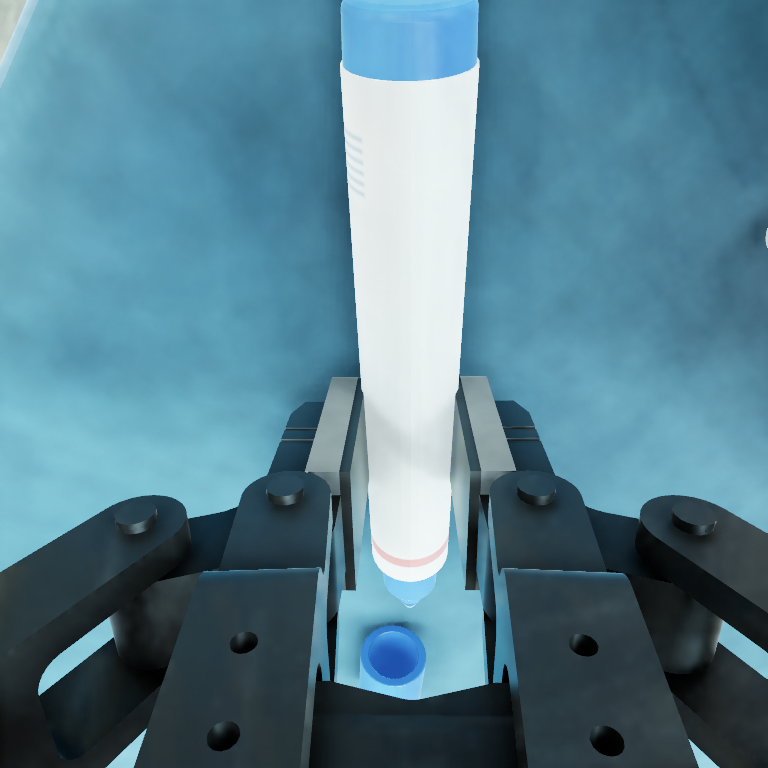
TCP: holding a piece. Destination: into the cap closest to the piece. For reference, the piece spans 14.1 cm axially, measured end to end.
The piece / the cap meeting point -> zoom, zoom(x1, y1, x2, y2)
zoom(270, 480, 510, 720)
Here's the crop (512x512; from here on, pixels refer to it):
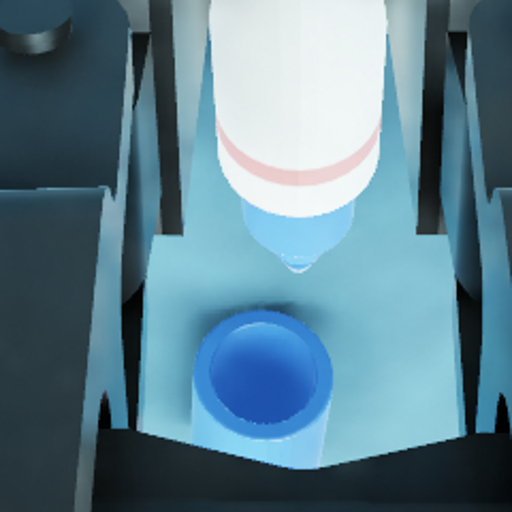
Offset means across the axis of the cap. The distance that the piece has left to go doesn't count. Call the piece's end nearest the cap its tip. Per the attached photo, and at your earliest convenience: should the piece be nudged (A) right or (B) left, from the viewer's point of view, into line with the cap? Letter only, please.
B
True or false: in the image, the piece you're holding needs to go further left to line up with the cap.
True
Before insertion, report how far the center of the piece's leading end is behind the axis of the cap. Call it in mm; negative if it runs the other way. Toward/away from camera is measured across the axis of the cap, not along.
0
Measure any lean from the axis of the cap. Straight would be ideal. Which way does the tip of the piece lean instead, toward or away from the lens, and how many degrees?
Away from the lens, 5°
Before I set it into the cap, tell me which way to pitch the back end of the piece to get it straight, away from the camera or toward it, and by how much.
Away from the camera by 5°
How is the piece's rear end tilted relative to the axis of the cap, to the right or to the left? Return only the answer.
Left
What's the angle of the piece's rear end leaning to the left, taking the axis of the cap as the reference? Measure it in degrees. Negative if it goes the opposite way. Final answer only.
4
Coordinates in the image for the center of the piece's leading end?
(298, 267)
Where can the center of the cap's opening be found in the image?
(263, 372)
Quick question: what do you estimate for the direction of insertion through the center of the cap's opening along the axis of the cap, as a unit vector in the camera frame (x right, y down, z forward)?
[-0.05, 0.80, 0.60]
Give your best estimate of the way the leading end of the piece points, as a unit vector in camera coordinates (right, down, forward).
[0.03, 0.75, 0.66]
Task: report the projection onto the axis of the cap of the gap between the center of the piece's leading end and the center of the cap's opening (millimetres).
24 mm
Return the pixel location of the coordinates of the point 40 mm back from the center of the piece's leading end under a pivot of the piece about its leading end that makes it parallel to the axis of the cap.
(325, 46)
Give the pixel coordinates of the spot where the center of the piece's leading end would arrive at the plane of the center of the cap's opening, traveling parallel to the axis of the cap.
(285, 372)
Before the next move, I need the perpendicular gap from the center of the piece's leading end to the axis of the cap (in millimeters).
3 mm
